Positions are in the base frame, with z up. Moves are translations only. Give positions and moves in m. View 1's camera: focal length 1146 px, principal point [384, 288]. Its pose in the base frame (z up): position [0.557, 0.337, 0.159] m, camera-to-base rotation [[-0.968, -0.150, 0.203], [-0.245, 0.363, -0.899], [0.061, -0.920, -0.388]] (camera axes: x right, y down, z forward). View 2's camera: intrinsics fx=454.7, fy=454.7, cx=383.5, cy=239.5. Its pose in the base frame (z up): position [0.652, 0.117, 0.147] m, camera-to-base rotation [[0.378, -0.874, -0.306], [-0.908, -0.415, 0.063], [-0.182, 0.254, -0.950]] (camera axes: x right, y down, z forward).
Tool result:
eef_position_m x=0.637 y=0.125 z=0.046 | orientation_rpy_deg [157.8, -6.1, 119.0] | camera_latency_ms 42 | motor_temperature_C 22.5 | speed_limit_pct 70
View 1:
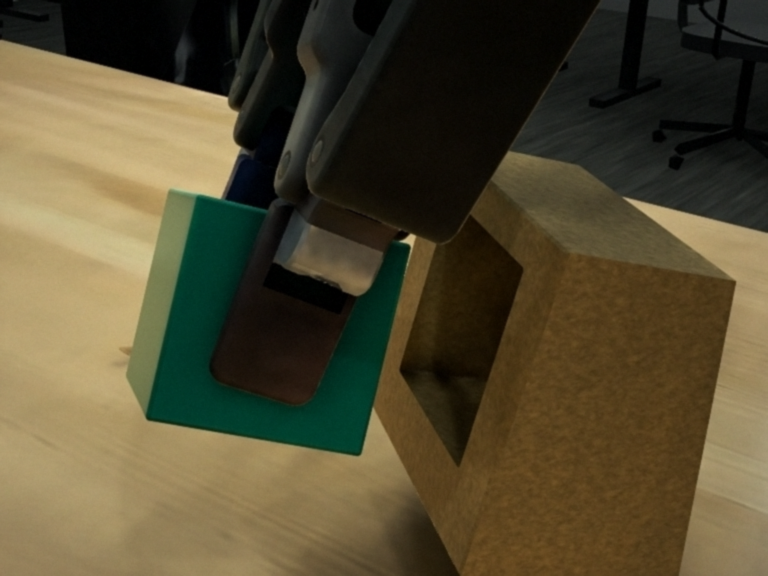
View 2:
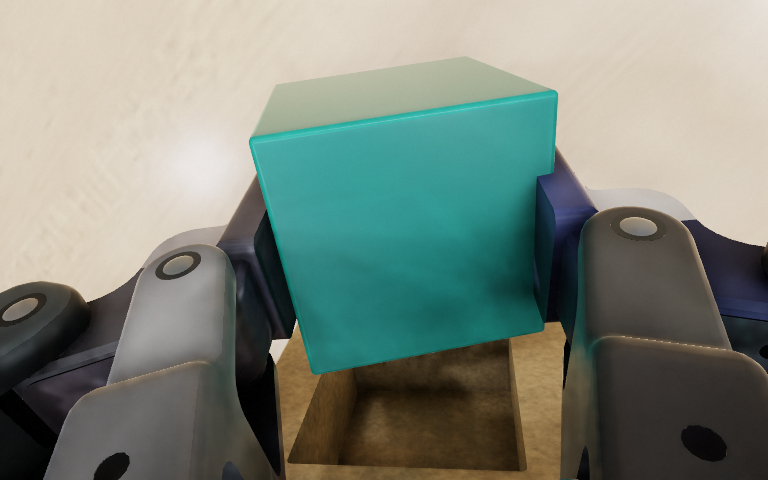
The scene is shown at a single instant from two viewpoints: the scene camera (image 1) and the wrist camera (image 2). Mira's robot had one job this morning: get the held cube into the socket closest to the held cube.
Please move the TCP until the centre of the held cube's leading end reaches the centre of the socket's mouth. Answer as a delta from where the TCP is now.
x=-0.020 y=-0.010 z=0.002
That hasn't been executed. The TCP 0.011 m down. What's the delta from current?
x=0.000 y=0.000 z=-0.011
